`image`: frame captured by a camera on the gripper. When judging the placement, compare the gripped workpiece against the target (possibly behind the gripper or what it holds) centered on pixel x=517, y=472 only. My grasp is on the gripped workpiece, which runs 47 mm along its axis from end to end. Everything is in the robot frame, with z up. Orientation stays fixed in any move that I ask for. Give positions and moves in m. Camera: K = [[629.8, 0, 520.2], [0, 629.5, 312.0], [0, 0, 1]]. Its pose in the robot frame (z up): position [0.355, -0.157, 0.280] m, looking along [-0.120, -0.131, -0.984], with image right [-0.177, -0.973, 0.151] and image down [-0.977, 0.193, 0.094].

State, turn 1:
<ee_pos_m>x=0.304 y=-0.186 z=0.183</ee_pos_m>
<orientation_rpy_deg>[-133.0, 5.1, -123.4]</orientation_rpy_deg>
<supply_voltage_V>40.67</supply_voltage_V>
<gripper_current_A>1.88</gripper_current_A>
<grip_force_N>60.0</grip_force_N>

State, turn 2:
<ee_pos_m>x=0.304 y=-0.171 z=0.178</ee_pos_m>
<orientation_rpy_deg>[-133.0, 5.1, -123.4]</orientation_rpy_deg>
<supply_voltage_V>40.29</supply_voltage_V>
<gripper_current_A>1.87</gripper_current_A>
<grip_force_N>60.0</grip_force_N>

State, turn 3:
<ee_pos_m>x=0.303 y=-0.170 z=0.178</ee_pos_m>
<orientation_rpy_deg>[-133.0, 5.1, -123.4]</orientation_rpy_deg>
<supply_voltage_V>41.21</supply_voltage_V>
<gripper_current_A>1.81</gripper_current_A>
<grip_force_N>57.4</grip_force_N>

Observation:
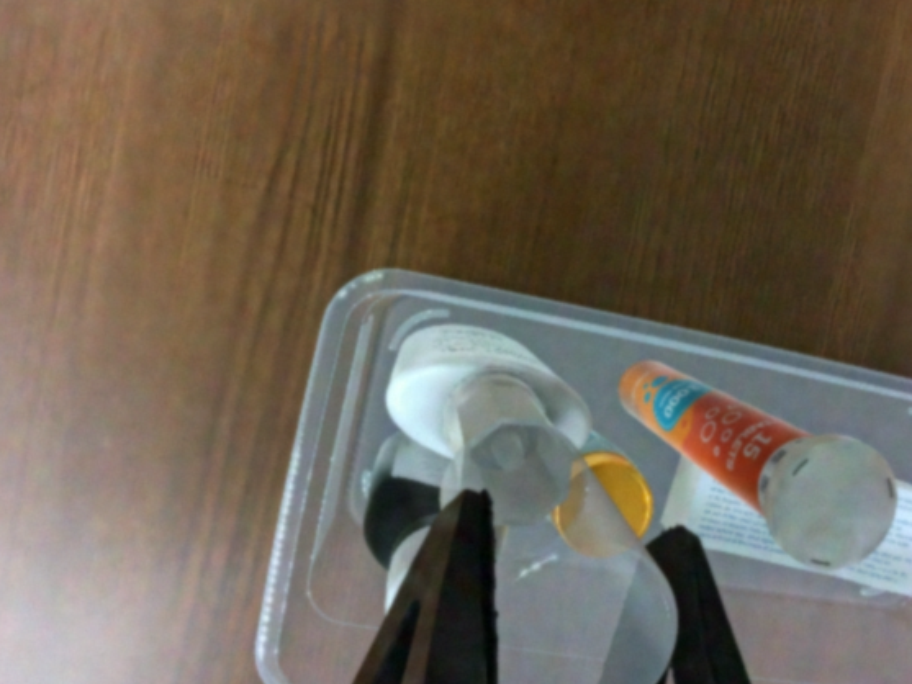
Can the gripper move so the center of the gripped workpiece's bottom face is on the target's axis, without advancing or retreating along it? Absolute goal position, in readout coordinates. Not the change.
x=0.305 y=-0.172 z=0.178

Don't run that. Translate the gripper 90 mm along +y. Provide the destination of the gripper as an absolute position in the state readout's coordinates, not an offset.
x=0.303 y=-0.080 z=0.178

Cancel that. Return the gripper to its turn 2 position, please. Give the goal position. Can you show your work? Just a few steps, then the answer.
Now at x=0.303 y=-0.170 z=0.178
Move by x=0.001 y=-0.001 z=0.000
x: 0.303 + 0.001 = 0.304
y: -0.170 - 0.001 = -0.171
z: 0.178 + 0.000 = 0.178
Final answer: x=0.304 y=-0.171 z=0.178
